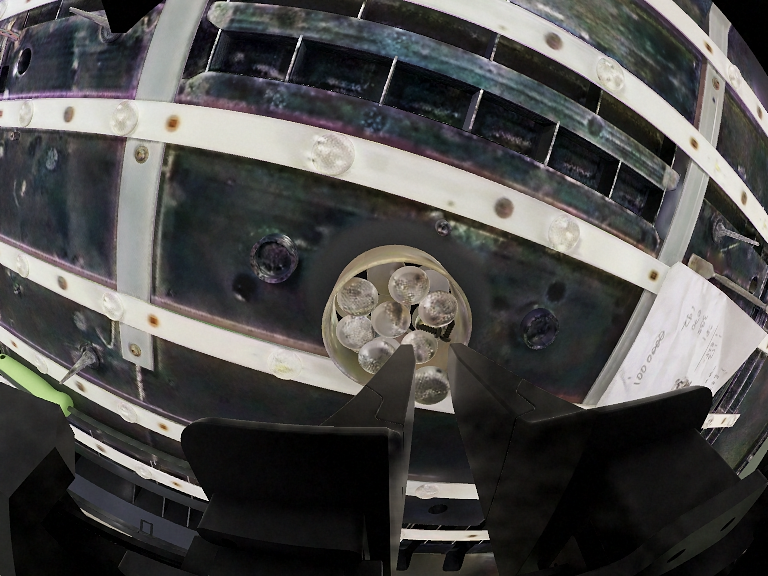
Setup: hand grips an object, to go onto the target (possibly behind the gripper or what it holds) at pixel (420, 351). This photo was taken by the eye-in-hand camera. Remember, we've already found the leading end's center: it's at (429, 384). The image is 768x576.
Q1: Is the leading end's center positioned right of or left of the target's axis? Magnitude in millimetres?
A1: 0 mm
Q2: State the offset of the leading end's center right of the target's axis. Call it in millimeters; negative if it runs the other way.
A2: 0
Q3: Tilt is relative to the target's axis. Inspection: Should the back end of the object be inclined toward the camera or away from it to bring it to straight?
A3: The back end should be inclined 4° away from the camera.
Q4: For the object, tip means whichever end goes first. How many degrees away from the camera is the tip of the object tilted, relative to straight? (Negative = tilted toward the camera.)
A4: 4°
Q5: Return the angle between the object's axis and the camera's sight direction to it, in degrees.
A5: 34°
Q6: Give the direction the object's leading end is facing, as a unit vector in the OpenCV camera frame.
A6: [0.03, -0.30, 0.95]
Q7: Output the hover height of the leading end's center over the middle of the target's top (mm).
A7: 22 mm
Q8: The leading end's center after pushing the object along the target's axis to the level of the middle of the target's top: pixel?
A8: (421, 351)
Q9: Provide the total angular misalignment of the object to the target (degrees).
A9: 5°
